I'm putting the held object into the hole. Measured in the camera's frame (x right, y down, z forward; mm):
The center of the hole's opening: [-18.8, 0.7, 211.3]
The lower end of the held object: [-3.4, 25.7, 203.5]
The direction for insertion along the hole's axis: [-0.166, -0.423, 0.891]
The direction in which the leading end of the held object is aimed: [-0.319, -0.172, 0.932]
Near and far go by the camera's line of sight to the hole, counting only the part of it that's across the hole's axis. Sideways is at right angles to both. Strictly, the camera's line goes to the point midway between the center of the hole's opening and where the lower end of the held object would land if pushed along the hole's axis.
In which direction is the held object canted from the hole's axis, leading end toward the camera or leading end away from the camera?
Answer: away
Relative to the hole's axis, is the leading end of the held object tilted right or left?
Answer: left
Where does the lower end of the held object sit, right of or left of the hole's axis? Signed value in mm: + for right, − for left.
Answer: 8.4
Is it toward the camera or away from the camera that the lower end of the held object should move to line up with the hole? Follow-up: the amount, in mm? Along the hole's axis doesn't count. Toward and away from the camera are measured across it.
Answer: 21.2 mm toward
